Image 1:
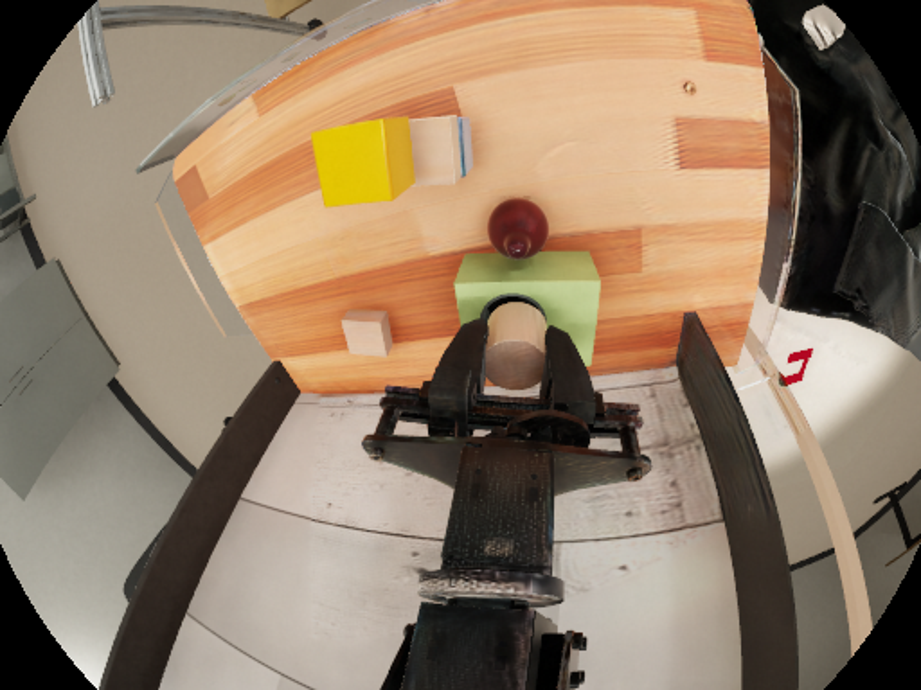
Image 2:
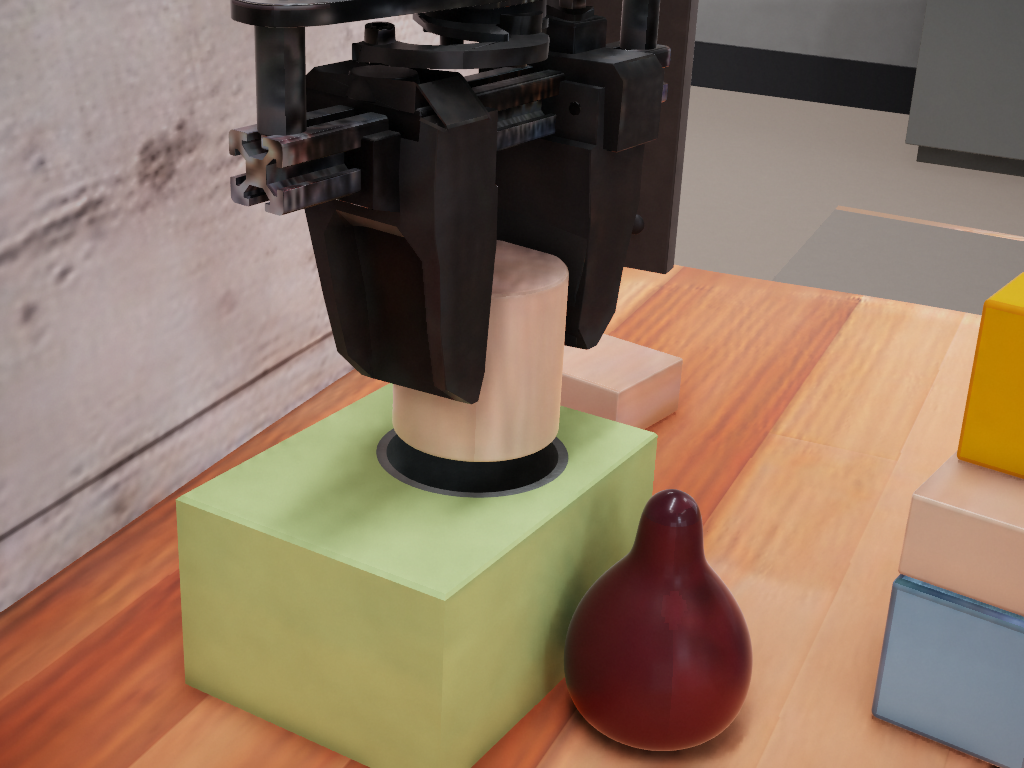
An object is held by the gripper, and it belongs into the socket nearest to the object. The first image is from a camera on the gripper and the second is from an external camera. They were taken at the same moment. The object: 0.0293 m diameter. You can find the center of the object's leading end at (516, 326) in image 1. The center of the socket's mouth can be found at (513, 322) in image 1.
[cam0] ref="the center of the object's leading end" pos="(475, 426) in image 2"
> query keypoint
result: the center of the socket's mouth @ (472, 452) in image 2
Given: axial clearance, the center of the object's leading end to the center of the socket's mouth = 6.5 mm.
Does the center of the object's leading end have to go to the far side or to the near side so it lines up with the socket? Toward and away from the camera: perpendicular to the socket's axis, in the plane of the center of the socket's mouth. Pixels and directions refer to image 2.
far side
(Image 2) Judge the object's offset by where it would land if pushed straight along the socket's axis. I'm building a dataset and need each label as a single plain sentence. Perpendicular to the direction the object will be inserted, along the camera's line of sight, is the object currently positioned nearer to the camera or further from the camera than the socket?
It is positioned nearer to the camera.
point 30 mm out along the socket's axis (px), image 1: (510, 360)
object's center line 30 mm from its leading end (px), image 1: (514, 367)
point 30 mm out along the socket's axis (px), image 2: (478, 295)
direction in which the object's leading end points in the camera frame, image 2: [-0.05, 0.92, 0.40]
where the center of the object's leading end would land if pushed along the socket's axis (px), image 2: (474, 459)
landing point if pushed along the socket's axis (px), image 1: (517, 319)
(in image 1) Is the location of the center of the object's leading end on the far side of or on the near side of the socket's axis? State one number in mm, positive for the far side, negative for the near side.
-1.9
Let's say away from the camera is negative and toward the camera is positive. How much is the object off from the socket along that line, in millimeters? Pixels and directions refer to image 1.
+1.9 mm
